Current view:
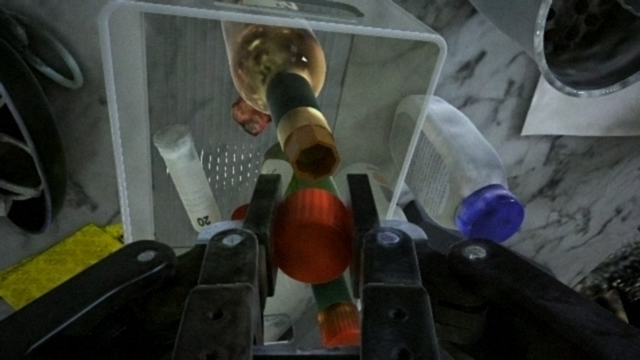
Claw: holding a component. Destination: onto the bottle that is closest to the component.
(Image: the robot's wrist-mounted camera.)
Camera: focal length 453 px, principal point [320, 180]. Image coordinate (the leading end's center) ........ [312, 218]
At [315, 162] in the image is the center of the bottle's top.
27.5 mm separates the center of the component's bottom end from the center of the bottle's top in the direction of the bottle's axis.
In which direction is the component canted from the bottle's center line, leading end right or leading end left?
Right
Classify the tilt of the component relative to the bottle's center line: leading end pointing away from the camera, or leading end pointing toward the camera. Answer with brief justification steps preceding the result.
Leading end at [312, 218]
20 mm back along its center line: [313, 256]
If it were straight, that would be at [327, 264]
The difference has a component of 10.6 px toward the camera
At about 2.36 px/mm, that's 10.6 / 2.36 = 4.5 mm
Its tail end leans asin(4.5 / 20) = 13° that way, so its leading end points away from the camera
=> Away
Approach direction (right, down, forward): [-0.22, -0.59, 0.78]
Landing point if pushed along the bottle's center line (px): [296, 170]
